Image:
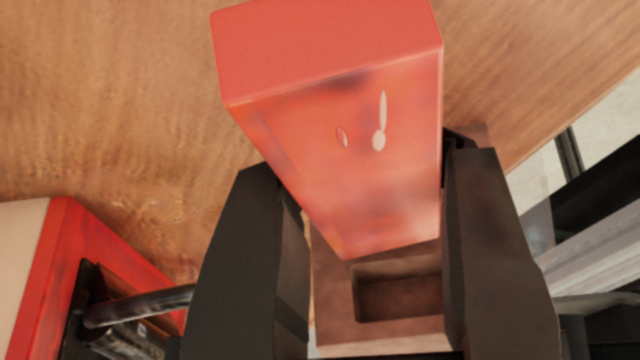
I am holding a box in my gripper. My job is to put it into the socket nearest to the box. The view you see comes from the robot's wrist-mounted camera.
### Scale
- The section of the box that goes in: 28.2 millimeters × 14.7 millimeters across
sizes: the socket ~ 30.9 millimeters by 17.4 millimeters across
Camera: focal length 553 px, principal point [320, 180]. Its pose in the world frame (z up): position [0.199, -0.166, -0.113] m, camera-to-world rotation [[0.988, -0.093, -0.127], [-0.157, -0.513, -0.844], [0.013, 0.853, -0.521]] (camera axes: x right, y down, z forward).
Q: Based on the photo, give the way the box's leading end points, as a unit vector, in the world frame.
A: [0.01, -0.98, -0.20]
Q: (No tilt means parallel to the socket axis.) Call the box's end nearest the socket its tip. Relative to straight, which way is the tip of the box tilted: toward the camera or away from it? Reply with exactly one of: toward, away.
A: away
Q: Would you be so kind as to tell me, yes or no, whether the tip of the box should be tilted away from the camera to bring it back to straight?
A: No
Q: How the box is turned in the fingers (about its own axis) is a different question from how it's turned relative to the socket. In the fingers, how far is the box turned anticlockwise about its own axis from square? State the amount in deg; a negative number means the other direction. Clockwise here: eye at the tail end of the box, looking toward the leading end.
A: 9
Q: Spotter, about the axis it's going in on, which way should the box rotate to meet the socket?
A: Clockwise
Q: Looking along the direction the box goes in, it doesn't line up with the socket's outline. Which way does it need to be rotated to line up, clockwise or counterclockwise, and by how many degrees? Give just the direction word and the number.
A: clockwise 6
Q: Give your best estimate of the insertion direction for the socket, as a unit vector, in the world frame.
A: [0.03, -1.00, 0.00]
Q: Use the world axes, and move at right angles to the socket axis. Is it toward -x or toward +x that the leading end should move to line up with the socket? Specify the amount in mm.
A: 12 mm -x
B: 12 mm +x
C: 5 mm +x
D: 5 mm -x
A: C
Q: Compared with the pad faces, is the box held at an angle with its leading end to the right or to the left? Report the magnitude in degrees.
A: 2° left
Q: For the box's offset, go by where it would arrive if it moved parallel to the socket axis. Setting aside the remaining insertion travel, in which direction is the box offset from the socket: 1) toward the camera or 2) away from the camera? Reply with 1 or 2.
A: 2
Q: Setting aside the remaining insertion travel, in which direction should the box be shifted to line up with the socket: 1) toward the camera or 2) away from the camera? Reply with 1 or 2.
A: 1
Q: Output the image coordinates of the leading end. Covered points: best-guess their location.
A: [383, 225]
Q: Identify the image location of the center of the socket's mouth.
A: [407, 286]
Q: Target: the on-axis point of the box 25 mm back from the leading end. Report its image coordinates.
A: [377, 197]
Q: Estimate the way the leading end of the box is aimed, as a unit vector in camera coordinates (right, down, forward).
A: [0.16, 0.33, 0.93]
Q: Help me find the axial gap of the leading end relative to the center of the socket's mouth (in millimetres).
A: 9
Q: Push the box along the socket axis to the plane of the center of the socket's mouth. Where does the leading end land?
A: [386, 239]
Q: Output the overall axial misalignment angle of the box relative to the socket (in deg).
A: 11
